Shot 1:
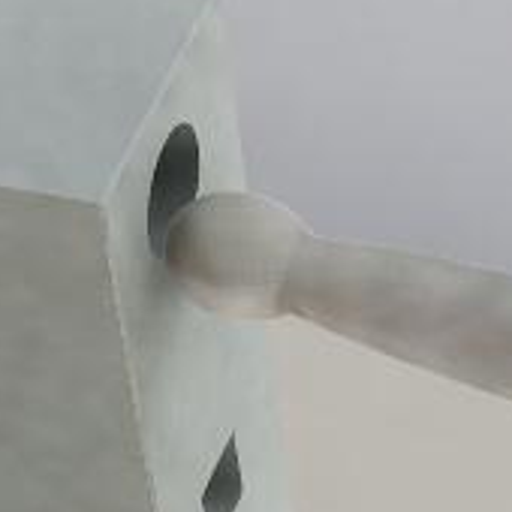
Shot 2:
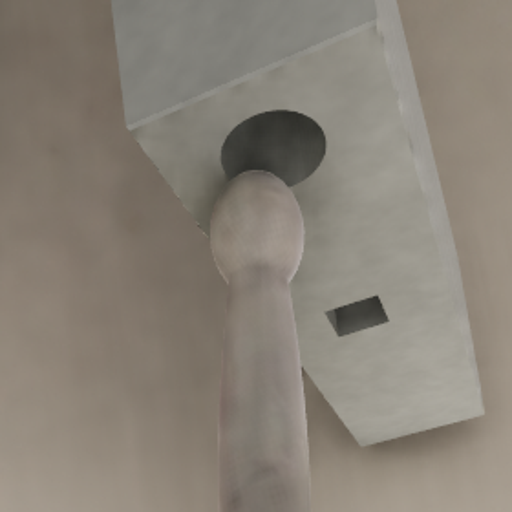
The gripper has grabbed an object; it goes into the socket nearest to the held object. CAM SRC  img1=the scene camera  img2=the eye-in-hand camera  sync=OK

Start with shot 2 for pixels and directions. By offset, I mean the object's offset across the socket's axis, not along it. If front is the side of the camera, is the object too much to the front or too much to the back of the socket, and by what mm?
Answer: Too much to the back, 3.9 mm.
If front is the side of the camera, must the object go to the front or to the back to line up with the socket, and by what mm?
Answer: To the front, 3.9 mm.
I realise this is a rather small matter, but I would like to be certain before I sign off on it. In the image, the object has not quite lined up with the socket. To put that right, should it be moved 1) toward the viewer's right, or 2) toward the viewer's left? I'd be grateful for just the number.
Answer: 1
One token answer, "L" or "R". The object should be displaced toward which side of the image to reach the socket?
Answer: R
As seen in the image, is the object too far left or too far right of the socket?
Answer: Too far left
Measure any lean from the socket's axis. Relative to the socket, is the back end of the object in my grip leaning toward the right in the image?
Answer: No
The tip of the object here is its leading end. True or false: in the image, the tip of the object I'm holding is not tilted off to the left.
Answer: True
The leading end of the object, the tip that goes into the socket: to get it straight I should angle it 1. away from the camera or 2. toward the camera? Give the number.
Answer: 1
